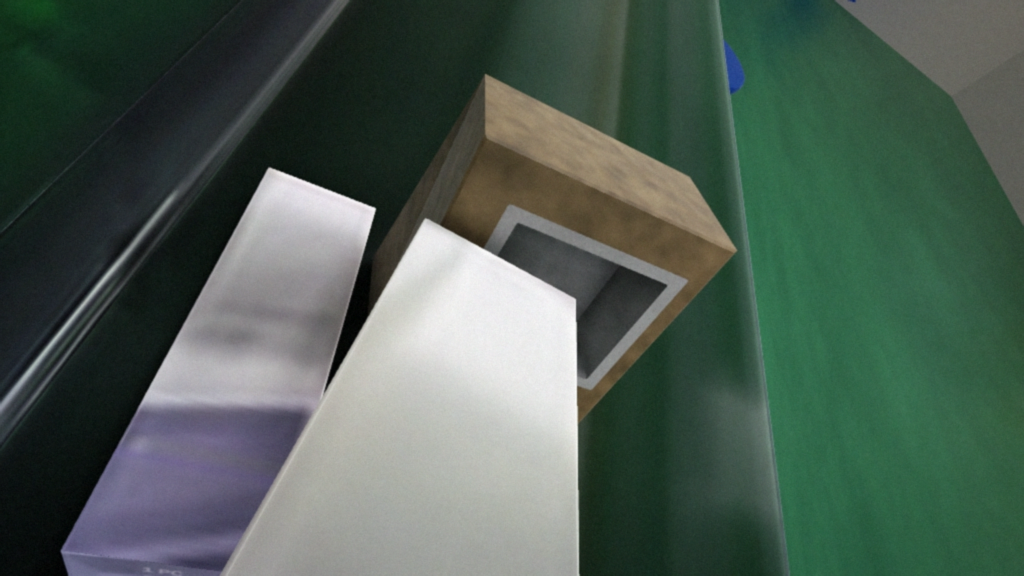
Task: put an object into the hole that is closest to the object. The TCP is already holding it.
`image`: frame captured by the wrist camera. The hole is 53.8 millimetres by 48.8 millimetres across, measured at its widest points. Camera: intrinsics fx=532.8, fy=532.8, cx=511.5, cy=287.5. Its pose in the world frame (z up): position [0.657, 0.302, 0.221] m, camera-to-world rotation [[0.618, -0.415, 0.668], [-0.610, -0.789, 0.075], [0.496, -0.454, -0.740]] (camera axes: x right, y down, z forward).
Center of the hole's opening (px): [556, 310]
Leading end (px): [468, 314]
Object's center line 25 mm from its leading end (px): [452, 367]
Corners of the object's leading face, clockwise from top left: [425, 217], [576, 299], [504, 393], [368, 327]
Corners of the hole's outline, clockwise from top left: [517, 222], [668, 285], [586, 379], [450, 334]
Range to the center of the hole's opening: 17.4 cm
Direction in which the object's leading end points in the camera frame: [0.10, -0.52, 0.85]
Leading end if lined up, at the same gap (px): [559, 328]
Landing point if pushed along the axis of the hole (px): [468, 296]

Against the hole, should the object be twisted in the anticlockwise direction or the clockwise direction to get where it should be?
anticlockwise

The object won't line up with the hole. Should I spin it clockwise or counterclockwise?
Spin it 2.1° counterclockwise.

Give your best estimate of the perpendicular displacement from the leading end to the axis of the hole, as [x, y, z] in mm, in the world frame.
[18.8, -20.4, 8.0]

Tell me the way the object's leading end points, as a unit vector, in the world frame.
[0.84, 0.41, -0.35]

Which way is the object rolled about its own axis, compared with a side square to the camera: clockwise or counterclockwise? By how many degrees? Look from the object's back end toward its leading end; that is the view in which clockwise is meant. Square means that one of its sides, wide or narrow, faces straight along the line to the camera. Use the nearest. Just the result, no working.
13.4° clockwise

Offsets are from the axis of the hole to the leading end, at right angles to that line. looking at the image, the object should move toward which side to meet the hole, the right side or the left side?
the right side

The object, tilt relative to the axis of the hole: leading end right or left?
Right

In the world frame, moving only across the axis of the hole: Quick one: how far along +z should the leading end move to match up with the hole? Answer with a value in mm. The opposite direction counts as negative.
8

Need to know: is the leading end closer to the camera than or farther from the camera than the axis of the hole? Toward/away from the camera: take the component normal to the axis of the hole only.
Closer

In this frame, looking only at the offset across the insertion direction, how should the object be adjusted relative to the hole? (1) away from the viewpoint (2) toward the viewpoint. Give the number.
1

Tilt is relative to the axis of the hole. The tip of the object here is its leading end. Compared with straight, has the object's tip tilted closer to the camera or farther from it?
Farther from the camera.

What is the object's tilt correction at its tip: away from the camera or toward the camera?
The tip needs 7.8° toward the camera.
